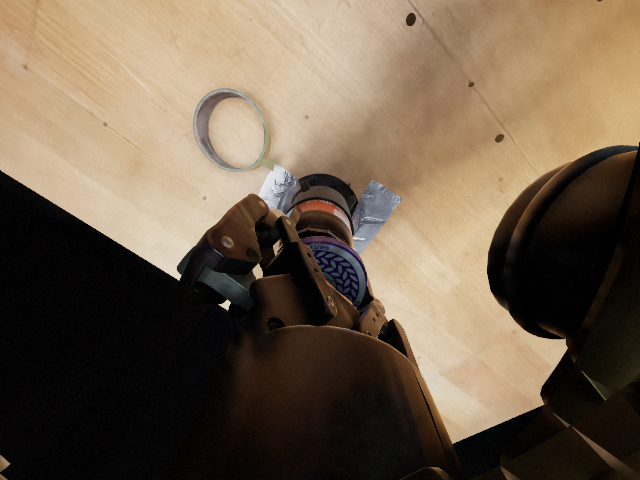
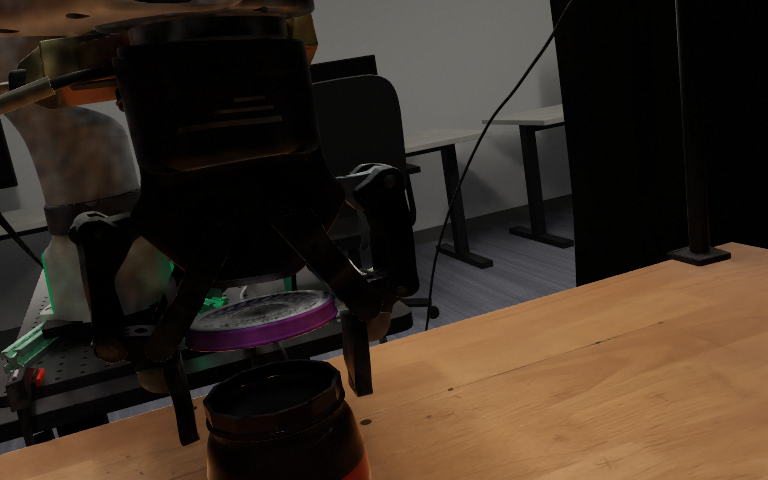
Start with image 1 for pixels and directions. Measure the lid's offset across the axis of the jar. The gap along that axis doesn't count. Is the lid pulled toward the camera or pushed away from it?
pulled
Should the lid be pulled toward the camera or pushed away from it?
pushed
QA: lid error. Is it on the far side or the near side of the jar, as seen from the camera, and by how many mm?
Near side, 3.0 mm
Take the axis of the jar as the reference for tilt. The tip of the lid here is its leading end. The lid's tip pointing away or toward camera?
away
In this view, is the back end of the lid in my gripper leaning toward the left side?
No
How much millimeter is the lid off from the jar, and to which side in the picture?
4.6 mm to the right
